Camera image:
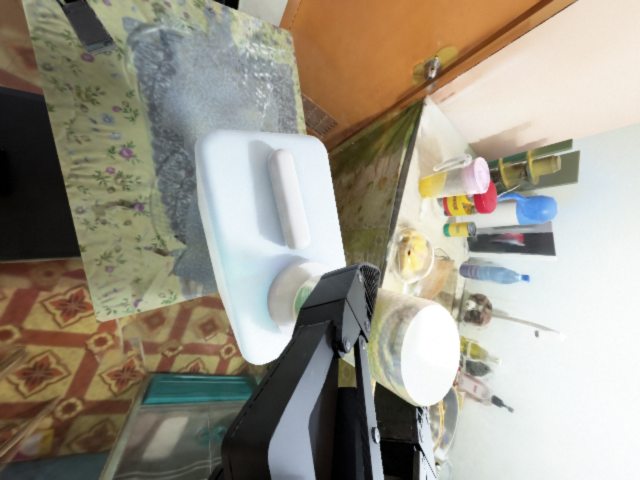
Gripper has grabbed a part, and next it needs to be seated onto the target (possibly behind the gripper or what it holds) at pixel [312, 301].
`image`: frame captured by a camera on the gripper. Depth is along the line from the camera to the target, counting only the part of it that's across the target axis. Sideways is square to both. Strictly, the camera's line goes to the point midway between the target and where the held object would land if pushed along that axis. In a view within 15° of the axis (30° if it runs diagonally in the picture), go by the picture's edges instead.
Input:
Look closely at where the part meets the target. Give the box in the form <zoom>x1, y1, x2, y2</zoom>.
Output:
<zoom>230, 220, 490, 480</zoom>
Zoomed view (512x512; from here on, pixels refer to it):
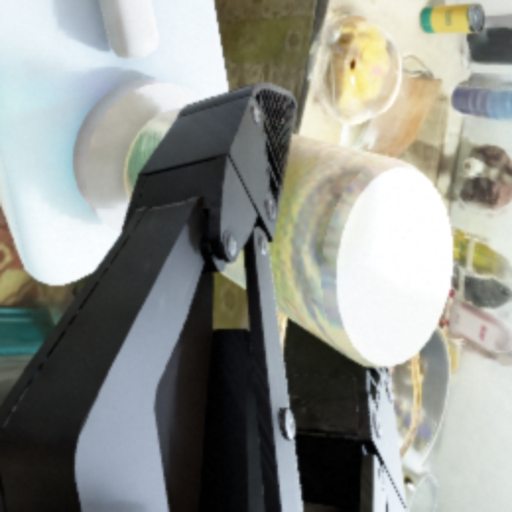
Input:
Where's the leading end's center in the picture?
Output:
(180,168)
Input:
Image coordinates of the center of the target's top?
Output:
(161,160)
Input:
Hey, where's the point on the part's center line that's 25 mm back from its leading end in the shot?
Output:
(204,178)
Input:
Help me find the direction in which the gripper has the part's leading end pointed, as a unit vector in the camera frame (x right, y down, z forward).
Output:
[-0.47, 0.08, 0.88]
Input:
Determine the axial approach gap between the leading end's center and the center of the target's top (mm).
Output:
26
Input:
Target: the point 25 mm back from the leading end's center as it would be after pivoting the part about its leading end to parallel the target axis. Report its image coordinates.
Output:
(206,182)
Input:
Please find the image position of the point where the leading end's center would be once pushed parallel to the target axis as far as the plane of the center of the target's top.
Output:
(159,157)
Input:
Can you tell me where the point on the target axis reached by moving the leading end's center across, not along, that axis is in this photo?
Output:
(183,171)
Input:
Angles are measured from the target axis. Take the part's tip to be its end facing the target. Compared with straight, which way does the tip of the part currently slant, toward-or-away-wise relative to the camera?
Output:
Away from the camera
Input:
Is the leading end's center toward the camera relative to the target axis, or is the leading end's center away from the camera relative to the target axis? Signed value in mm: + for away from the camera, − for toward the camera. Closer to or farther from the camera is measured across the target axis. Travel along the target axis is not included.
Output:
-2
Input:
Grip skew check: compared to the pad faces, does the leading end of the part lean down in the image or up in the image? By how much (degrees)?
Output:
0°
